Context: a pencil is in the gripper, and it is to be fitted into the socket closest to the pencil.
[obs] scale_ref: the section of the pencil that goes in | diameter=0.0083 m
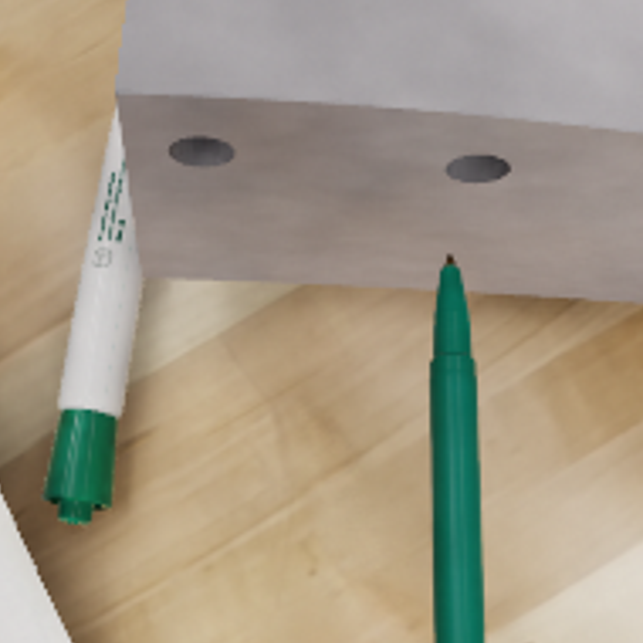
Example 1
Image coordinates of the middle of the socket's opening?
[477, 169]
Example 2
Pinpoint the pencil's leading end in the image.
[450, 254]
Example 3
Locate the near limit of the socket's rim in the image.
[477, 154]
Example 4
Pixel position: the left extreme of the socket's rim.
[445, 170]
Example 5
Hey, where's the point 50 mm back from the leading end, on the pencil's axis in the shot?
[457, 522]
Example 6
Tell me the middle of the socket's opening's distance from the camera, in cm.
20.3 cm
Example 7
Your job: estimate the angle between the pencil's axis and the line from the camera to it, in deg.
61°
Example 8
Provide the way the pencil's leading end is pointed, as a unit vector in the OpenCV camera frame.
[-0.02, -0.95, 0.32]
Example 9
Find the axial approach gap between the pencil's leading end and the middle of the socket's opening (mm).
17.4 mm
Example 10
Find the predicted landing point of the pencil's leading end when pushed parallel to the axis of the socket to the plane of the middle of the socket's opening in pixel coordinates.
[448, 168]
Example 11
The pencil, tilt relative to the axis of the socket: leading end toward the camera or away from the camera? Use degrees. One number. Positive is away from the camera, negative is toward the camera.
7
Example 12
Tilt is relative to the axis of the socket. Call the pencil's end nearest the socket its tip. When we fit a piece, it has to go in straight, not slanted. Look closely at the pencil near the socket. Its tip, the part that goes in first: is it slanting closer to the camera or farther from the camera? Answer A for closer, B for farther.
B
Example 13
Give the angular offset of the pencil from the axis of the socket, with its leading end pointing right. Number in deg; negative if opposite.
0
